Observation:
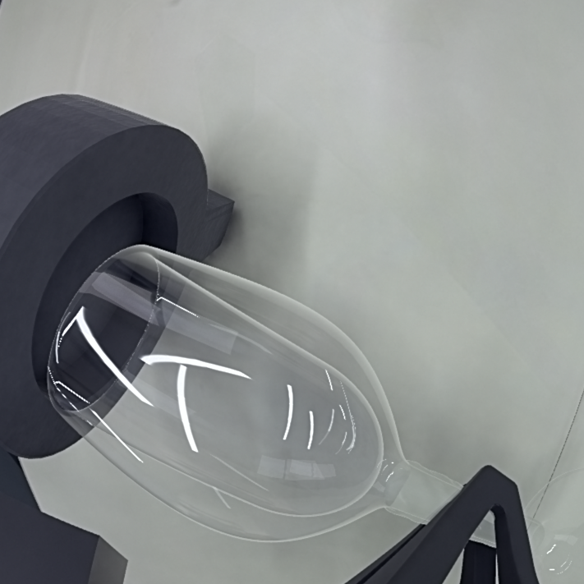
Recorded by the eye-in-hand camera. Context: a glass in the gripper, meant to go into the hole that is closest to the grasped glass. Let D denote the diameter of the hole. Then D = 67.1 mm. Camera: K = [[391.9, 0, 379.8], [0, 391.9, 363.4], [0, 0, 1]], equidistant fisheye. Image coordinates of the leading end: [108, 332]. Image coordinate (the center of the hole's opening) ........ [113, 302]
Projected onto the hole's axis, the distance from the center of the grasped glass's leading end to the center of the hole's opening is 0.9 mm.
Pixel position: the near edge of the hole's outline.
[58, 261]
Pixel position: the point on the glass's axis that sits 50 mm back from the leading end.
[247, 412]
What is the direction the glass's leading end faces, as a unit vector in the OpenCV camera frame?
[-0.87, -0.46, -0.18]
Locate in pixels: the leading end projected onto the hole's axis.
[115, 304]
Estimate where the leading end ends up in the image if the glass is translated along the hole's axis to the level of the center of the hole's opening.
[106, 331]
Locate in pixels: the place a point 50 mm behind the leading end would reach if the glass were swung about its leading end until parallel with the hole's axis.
[247, 412]
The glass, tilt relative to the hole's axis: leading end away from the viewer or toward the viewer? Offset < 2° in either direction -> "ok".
ok
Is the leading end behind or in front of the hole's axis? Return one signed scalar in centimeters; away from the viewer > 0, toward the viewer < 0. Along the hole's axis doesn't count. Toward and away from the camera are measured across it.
0.49
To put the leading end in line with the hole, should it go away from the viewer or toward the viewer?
toward
